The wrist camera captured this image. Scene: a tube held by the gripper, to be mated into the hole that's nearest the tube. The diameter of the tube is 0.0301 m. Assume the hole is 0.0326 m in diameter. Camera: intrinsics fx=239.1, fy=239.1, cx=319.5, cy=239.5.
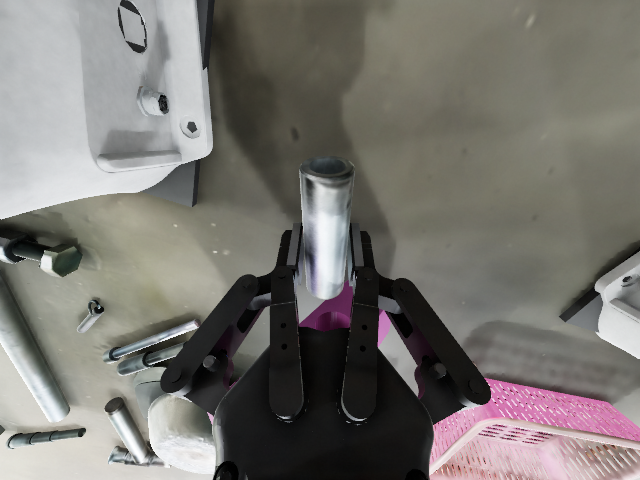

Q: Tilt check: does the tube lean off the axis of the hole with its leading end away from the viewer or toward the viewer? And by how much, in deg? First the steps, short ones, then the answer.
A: If it were straight, the tube would be seen about 50° from end-on
It's seen about 38° from end-on
Its tail end leans 50 - 38 = 12° toward the viewer, so its leading end points away from the viewer
=> 12° away
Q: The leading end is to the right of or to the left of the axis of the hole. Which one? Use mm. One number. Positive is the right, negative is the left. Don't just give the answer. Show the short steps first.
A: Leading end at (324, 284), hole at (333, 326)
Gap along the axis ≈ 34.3 mm
Pushed straight in, it lands at (324, 315)
Its miss has a component of 10.3 px to the left
Scale that way ≈ 1.16 px/mm
Offset = 10.3 / 1.16 = 8.9 mm
=> -8.9
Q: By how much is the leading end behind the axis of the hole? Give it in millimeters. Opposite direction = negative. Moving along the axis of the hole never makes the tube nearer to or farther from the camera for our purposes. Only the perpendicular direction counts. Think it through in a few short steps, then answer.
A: Leading end at (324, 284), hole at (333, 326)
Gap along the axis ≈ 34.3 mm
Pushed straight in, it lands at (324, 315)
Its miss has a component of 10.3 px away from the viewer
Scale that way ≈ 0.9 px/mm
Offset = 10.3 / 0.9 = 11.4 mm
=> 11.4
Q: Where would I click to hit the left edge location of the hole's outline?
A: (314, 324)
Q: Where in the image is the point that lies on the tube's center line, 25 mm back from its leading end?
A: (325, 263)
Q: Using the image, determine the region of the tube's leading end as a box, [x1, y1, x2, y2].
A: [306, 270, 343, 300]
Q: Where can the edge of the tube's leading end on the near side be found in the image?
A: (323, 300)
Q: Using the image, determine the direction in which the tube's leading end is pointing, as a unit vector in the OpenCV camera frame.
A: [0.00, 0.75, 0.66]
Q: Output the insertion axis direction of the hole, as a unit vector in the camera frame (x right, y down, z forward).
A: [-0.01, 0.87, 0.48]
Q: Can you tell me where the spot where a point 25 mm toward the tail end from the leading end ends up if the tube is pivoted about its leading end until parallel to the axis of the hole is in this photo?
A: (325, 259)
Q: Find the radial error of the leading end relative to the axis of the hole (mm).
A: 14.5
